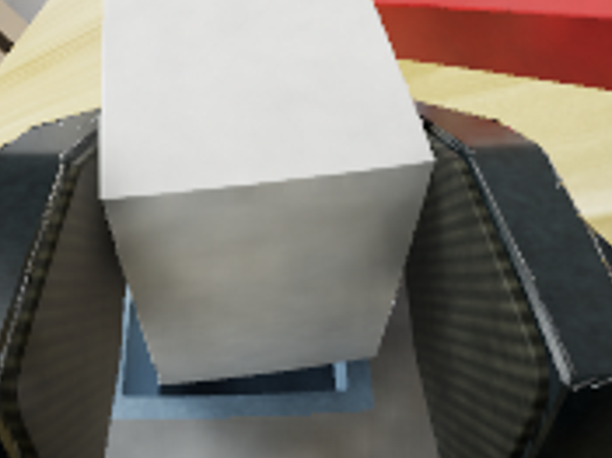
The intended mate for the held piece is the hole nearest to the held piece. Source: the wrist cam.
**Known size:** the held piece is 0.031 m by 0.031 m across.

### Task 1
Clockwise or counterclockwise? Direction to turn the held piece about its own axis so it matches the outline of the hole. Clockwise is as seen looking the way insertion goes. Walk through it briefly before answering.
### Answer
Across its leading end, its midline runs from (153, 291) to (354, 267)
Matched to the hole, that would run from (153, 281) to (356, 277)
So it's rolled about 7° counterclockwise
=> clockwise

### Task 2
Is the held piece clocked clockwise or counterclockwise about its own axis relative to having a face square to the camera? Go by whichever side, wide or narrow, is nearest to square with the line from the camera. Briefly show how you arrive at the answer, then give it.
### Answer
Across its leading end, its midline runs from (153, 291) to (354, 267)
Square to the camera, that would run from (153, 281) to (356, 277)
So it's rolled about 7° counterclockwise
=> counterclockwise

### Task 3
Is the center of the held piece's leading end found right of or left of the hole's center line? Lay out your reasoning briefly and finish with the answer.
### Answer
Leading end at (254, 280), hole at (233, 299)
Gap along the axis ≈ 2.5 mm
Pushed straight in, it lands at (255, 288)
Its miss has a component of 24.2 px right
Scale that way ≈ 6.5 px/mm
Offset = 24.2 / 6.5 = 3.7 mm
=> right

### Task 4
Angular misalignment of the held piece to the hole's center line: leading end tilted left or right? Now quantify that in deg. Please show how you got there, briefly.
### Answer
Leading end at (254, 280)
30 mm back along its center line: (251, 155)
If it were straight, that would be at (238, 149)
The difference has a component of 12.4 px right
At about 8.37 px/mm, that's 12.4 / 8.37 = 1.5 mm
Its rear end leans asin(1.5 / 30) = 3° that way, so its leading end points left
=> left, 3°

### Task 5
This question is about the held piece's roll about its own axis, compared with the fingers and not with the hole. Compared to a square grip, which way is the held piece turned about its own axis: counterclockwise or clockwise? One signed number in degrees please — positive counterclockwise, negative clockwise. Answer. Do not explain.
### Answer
7
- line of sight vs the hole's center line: 31°
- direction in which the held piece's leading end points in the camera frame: [0.01, 0.70, 0.71]
